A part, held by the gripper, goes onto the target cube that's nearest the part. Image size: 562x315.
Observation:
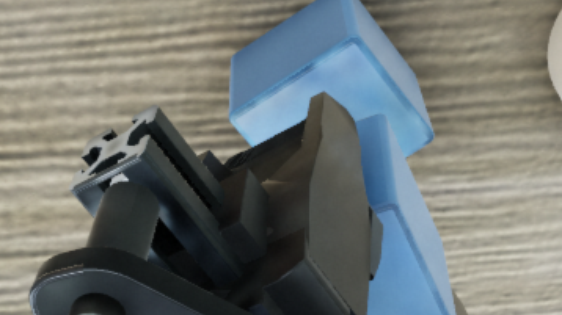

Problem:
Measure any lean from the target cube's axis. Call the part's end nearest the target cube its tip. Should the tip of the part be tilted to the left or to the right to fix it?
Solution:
The tip should be tilted to the left.
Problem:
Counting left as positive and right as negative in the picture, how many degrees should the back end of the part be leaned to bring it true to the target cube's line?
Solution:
-3°
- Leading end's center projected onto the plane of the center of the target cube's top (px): (324, 130)
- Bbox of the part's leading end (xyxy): [219, 108, 443, 291]
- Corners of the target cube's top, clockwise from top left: (225, 118), (356, 31), (438, 140), (311, 219)
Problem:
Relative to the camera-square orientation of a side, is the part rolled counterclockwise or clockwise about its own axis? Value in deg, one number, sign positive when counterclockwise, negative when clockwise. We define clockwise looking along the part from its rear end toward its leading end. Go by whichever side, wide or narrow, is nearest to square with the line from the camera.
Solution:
+19
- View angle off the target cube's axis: 29°
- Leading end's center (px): (333, 204)
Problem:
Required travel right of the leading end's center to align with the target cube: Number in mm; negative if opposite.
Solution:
+1.7
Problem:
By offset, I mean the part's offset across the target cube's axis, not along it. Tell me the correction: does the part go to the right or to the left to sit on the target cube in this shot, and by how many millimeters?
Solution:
To the right, 1.7 millimeters
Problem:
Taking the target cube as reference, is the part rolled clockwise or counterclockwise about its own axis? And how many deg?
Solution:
14° clockwise
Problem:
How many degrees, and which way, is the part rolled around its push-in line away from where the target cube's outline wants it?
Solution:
14° clockwise.
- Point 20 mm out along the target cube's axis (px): (340, 182)
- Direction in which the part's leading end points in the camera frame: [0.02, -0.51, 0.86]
